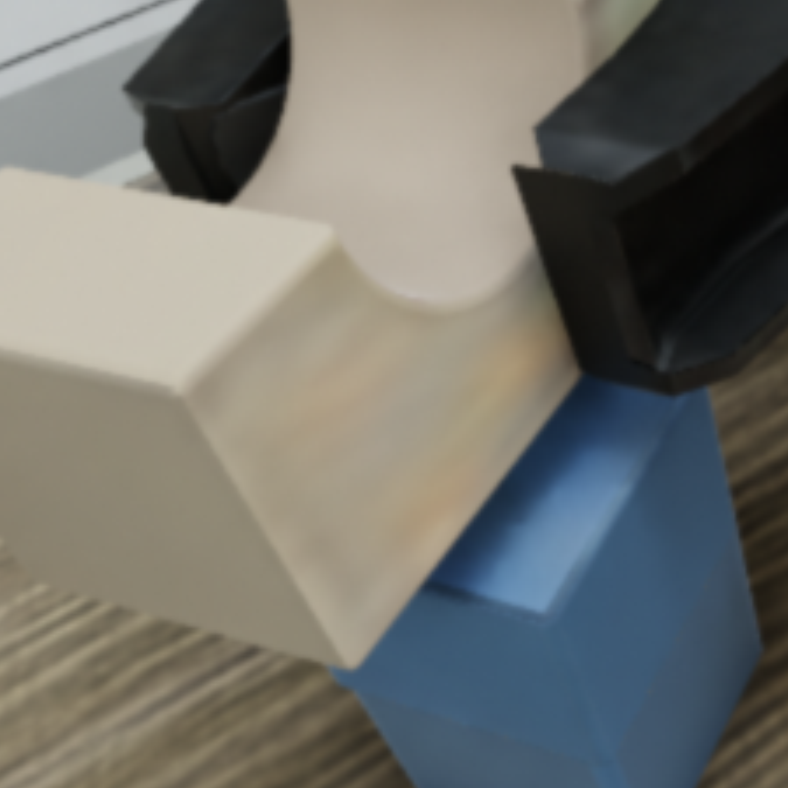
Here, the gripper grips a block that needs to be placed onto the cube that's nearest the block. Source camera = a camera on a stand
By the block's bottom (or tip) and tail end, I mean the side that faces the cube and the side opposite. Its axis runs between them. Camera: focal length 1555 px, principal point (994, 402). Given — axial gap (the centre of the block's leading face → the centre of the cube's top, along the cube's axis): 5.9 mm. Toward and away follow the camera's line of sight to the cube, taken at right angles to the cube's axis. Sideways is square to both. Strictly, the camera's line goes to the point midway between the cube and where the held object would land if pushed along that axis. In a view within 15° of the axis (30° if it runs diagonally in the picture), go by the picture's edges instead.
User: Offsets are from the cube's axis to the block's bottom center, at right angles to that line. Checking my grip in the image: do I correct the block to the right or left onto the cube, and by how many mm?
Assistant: Right, 2 mm
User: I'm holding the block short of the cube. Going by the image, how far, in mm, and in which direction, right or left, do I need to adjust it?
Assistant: 2 mm, right
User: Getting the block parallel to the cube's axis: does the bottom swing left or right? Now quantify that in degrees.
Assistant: left, 0.9°
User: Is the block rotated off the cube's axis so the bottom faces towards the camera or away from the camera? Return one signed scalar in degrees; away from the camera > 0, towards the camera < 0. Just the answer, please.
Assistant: -8.8
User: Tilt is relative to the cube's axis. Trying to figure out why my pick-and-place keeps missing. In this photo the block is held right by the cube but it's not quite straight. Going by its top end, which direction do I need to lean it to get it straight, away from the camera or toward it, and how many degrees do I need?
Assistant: Toward the camera, 8.8°
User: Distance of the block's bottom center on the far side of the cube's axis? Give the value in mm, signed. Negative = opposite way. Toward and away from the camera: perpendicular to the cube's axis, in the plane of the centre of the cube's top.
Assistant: 6
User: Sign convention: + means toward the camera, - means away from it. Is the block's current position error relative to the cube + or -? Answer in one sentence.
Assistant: The error is -.
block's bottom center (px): (426, 360)
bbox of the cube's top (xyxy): [229, 282, 710, 631]
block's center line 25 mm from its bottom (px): (317, 115)
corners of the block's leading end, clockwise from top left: (478, 139), (733, 179), (353, 677), (37, 589)
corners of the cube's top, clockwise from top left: (420, 282), (710, 359), (553, 631), (229, 532)
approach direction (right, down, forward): [-0.01, 0.62, 0.78]
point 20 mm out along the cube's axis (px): (417, 286)
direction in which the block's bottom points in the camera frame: [0.08, 0.72, 0.69]
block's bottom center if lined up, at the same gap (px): (463, 399)
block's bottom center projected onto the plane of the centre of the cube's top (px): (445, 403)
